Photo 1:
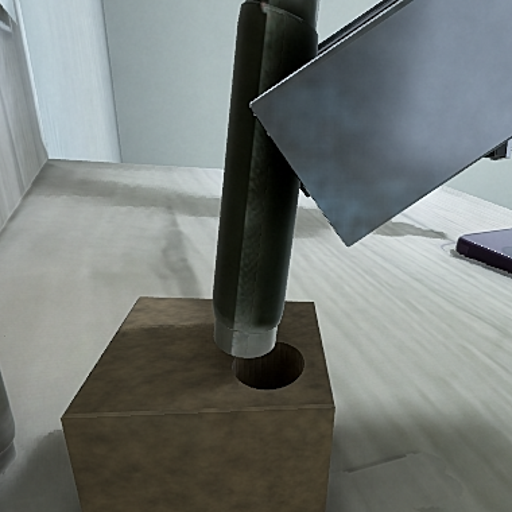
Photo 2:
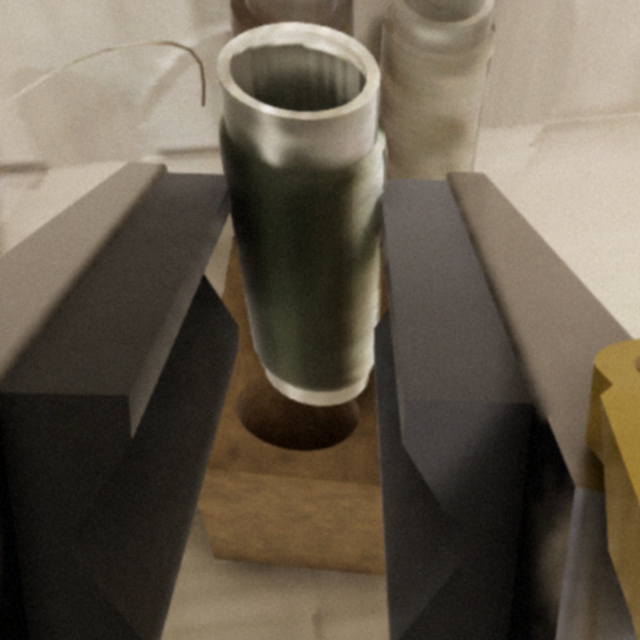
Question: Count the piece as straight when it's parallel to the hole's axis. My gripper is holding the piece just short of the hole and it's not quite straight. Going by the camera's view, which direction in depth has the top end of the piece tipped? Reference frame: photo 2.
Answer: Toward the camera

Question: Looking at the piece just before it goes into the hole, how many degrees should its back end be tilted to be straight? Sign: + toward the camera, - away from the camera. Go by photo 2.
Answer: -6°

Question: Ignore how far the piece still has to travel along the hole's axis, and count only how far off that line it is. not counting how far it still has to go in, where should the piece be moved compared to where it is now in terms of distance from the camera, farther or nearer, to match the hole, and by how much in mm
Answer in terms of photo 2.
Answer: nearer, 4.1 mm

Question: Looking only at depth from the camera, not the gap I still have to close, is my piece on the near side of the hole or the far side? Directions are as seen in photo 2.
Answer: It's on the far side.

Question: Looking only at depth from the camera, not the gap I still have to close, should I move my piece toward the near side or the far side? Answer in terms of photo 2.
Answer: Toward the near side.

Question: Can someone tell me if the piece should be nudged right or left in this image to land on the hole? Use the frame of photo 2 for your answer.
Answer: It should be nudged left.
